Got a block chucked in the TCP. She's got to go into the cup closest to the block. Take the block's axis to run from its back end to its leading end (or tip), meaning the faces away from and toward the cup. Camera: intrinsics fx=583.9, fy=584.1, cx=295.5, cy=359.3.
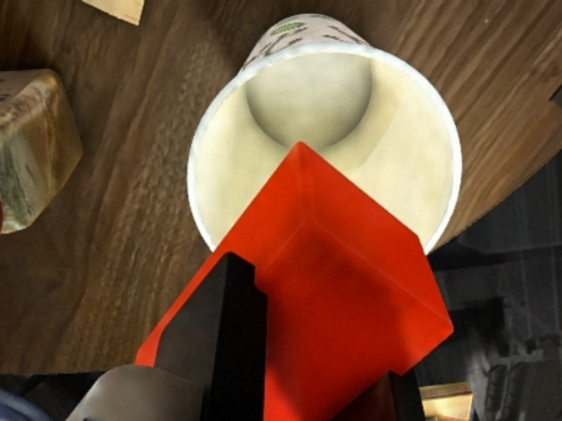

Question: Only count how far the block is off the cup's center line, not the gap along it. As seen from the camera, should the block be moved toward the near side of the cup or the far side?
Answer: far
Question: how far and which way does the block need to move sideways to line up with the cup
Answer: 16 mm right
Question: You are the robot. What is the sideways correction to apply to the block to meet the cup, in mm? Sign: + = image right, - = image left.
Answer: +16 mm
